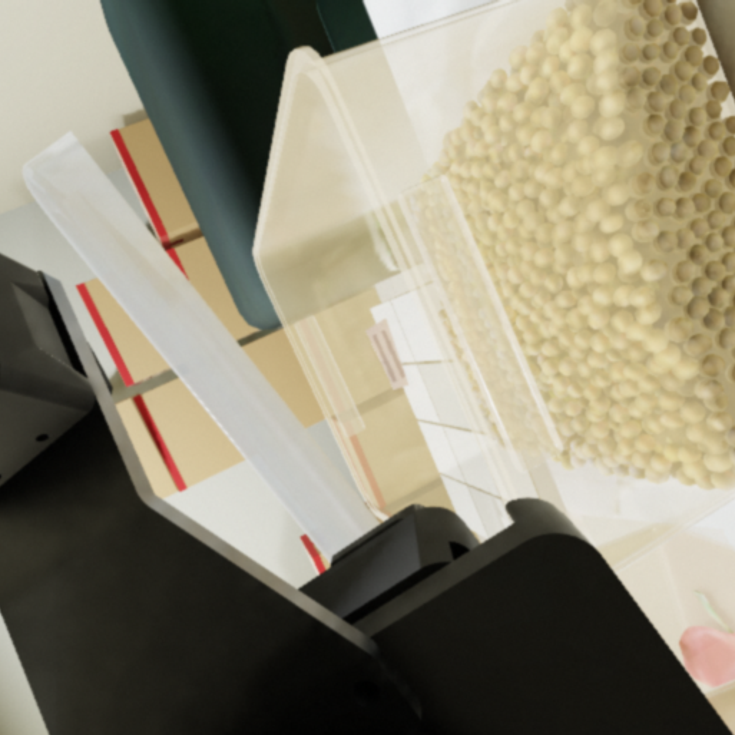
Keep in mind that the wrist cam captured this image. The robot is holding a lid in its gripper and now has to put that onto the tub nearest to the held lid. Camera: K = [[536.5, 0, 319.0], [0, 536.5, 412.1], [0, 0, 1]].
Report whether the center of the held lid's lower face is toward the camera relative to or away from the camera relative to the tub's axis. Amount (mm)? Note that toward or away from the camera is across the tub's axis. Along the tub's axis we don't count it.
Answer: Hard to tell from this view: probably between 6 mm toward and 8 mm away. A closer look or another angle would help.
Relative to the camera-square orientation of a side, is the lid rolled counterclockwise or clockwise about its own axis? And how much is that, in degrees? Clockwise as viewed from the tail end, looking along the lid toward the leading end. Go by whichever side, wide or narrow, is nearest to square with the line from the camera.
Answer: 3.5 degrees clockwise
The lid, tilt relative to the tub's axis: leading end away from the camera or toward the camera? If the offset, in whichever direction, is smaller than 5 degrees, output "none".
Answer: Toward
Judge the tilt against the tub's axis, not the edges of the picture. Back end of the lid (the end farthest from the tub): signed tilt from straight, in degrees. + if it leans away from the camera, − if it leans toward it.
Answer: 6.2°
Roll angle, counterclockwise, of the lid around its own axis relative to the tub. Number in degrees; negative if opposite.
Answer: -0.9
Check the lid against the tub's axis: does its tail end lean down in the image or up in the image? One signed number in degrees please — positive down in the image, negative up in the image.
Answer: 12.9
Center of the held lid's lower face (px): (283, 402)
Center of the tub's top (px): (349, 376)
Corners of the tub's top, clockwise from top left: (295, 11), (579, 654), (368, 511), (250, 257)
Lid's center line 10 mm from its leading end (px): (268, 414)
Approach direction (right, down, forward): [0.89, -0.43, 0.16]
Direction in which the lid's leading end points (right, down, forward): [0.78, -0.62, 0.04]
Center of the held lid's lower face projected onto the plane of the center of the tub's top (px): (348, 372)
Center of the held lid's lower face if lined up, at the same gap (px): (285, 406)
